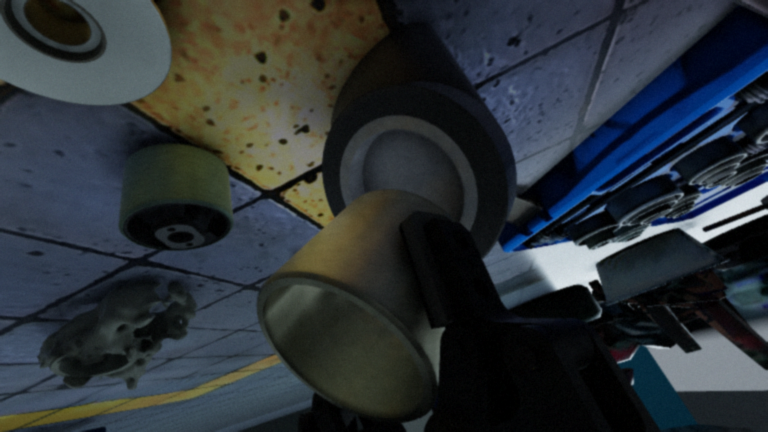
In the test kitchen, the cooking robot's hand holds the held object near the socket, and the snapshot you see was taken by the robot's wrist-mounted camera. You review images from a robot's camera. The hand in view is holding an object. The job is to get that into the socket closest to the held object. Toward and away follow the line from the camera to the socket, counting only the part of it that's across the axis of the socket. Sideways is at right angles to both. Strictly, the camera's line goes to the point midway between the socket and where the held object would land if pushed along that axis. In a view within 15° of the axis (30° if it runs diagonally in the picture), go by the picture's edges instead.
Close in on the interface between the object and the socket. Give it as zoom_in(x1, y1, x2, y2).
zoom_in(240, 10, 660, 430)
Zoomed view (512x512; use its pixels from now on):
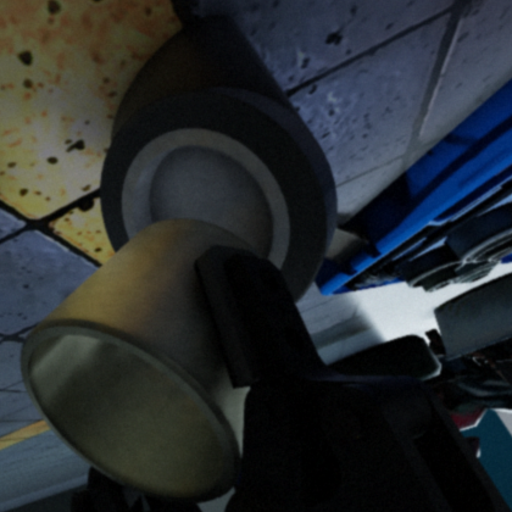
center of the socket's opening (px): [196, 223]
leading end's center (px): [197, 296]
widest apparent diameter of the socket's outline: 155 px
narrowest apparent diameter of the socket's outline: 131 px
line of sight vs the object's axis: 43°
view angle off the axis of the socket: 34°
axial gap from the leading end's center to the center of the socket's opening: 28.7 mm
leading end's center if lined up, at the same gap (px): [164, 248]
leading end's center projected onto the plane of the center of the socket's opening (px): [225, 265]
